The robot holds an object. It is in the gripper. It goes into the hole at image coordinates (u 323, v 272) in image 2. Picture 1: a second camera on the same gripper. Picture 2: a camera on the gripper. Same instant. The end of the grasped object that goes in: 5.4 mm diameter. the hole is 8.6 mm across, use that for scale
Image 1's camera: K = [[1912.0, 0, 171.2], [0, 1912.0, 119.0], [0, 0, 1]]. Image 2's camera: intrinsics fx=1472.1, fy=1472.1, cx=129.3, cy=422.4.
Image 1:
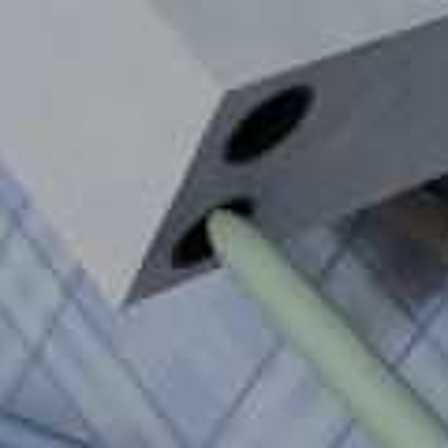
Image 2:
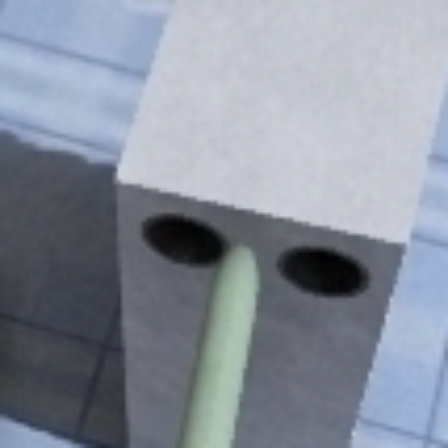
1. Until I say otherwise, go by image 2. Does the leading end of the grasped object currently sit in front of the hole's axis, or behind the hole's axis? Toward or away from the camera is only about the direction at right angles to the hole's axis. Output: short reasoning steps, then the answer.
Image 2: leading end at (241, 245), hole at (323, 272)
Image 1: leading end at (212, 213), hole at (268, 125)
Let g be the gap along the axis, d the offset away from image 2's camera, and s the offset to the right in image 2
s ≈ -9.2 mm
In image 2 it looks -0.7 mm out along the axis: 0.86 g + 0.52 d + 0.02 s = -0.7
In image 1 it looks -9.2 mm across the axis (right is positive): 0.68 d + 0.74 s = -9.2
Solving: g = 1.5 mm, d = -3.5 mm
Answer: in front
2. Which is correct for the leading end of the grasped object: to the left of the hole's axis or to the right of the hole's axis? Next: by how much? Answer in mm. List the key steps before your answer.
Leading end at (241, 245), hole at (323, 272)
Gap along the axis ≈ 1.5 mm
Pushed straight in, it lands at (245, 234)
Its miss has a component of 85.4 px to the left
Scale that way ≈ 9.31 px/mm
Offset = 85.4 / 9.31 = 9.2 mm
Answer: left, 9.2 mm
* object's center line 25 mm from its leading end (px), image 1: (388, 409)
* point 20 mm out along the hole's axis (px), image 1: (407, 288)
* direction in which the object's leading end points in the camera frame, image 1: [-0.59, -0.65, 0.48]
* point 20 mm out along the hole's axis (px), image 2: (281, 434)
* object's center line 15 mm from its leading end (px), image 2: (218, 368)
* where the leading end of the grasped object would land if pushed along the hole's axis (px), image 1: (202, 201)
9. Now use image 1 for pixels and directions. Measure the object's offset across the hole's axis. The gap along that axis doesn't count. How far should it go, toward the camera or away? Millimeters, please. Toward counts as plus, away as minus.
+3.9 mm
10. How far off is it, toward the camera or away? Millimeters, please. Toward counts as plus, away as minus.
-3.9 mm
